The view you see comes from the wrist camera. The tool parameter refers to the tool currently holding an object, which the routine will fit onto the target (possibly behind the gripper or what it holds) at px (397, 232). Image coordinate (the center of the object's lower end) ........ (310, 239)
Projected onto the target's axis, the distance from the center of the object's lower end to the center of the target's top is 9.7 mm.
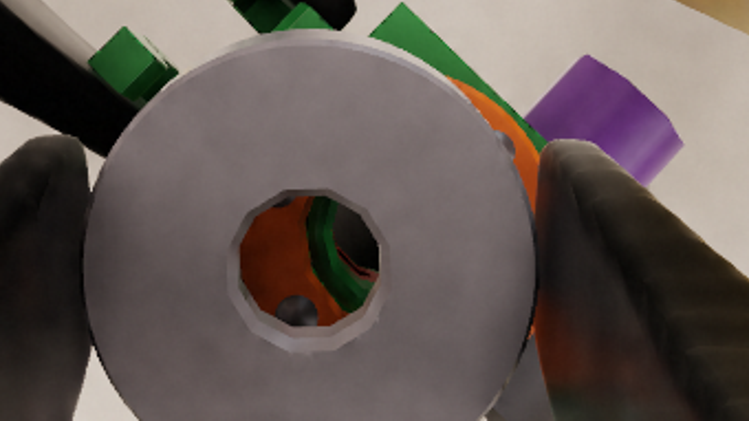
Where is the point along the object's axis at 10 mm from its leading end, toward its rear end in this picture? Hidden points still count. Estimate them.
(308, 268)
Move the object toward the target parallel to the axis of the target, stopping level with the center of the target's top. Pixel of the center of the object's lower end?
(310, 230)
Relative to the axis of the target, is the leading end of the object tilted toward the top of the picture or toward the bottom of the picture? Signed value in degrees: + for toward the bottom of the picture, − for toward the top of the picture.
-11
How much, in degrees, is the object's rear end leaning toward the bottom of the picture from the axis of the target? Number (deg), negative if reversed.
+11
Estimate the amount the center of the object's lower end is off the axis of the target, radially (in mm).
10.4 mm
